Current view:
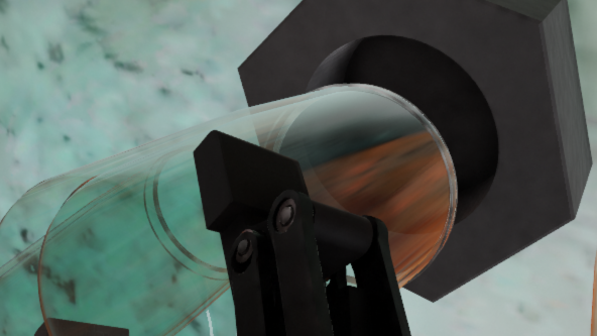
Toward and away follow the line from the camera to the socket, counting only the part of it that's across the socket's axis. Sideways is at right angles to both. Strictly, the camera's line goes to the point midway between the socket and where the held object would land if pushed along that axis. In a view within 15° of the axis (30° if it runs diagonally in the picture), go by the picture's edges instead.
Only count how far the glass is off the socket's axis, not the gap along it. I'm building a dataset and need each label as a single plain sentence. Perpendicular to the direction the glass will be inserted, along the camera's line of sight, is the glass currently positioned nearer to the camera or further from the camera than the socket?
It is positioned further from the camera.
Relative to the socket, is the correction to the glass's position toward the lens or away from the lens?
Toward the lens
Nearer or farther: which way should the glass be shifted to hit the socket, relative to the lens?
Nearer
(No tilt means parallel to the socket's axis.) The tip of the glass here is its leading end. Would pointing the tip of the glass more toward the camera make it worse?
No
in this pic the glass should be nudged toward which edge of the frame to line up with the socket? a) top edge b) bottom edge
a
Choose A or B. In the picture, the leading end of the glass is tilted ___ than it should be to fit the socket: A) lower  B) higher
A
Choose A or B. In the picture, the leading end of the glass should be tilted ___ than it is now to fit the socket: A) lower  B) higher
B
